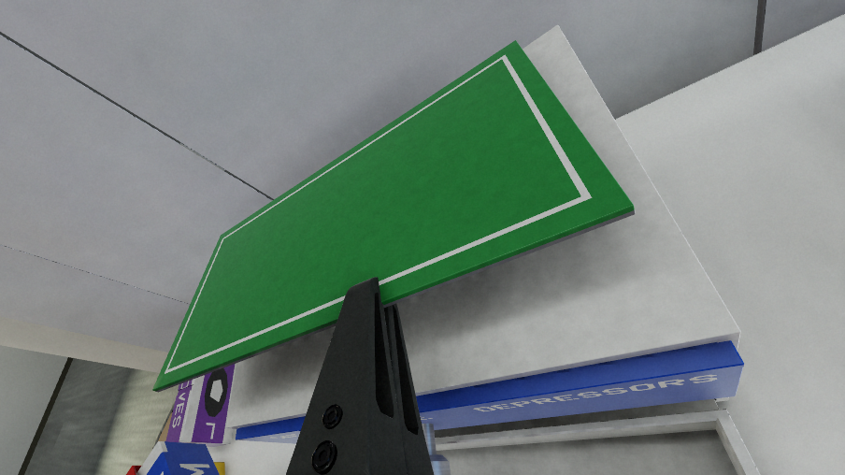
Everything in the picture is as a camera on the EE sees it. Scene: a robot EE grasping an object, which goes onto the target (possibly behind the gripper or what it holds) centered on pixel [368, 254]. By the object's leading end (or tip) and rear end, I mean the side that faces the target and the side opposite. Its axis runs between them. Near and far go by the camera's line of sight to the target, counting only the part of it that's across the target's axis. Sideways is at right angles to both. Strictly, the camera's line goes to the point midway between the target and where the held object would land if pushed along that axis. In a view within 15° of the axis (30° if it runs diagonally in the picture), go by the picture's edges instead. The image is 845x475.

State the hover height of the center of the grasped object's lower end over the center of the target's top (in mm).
34
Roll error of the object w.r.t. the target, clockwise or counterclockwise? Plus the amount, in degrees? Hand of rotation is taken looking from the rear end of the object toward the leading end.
3.5° counterclockwise
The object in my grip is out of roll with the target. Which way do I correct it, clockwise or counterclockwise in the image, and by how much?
Clockwise, by 3.5°.
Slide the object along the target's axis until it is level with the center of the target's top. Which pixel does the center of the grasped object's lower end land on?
(366, 257)
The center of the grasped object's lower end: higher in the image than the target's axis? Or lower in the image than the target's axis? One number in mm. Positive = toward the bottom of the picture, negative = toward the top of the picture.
2
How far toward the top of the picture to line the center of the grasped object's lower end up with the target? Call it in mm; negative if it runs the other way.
2
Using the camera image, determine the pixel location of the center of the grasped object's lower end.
(325, 232)
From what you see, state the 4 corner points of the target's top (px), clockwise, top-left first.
(258, 231), (558, 23), (744, 333), (225, 429)
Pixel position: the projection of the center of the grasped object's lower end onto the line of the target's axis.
(327, 228)
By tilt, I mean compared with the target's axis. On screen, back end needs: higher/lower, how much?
Lower, 10.0°
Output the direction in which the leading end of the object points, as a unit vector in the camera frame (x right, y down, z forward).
[0.59, 0.54, 0.60]
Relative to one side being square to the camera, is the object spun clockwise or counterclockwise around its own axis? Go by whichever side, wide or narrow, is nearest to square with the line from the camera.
Clockwise
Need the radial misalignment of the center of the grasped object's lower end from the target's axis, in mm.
2
